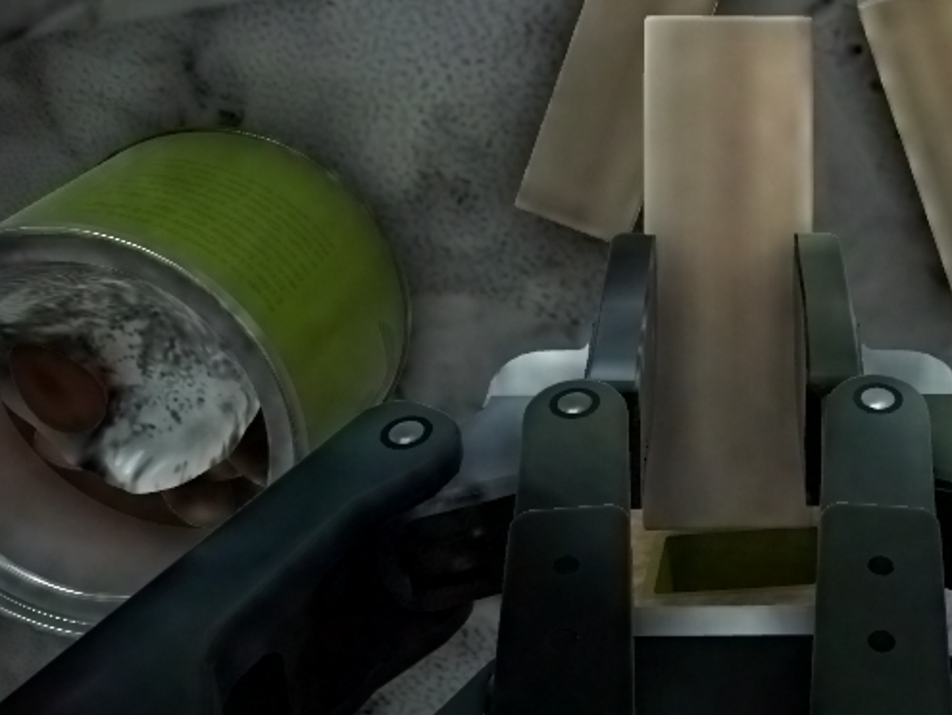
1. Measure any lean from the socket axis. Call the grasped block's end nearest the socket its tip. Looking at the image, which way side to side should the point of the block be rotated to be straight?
Right
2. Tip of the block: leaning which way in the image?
Left
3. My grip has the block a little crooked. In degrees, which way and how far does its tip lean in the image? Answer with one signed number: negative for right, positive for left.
8.1°
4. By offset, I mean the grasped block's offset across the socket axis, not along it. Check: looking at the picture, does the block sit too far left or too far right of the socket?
Too far left
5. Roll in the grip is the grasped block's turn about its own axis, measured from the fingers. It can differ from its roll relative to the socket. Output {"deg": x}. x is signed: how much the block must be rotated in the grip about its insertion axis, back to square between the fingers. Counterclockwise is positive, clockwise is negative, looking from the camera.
{"deg": -2.7}
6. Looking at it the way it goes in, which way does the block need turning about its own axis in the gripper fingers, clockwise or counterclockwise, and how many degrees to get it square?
2.7° clockwise
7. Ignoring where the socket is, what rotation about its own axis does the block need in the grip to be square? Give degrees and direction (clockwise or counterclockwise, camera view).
2.7° clockwise
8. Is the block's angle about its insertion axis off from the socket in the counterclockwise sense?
Yes.
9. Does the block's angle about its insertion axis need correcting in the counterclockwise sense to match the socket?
No.
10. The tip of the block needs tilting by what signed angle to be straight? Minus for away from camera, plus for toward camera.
-13.9°
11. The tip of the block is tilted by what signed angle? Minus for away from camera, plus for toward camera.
+13.9°
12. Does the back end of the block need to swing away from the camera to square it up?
No
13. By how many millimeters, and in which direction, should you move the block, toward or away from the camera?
10.1 mm away from the camera
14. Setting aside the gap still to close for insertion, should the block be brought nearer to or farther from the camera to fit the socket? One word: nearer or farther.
farther
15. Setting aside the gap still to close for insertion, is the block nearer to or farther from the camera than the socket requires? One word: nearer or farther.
nearer
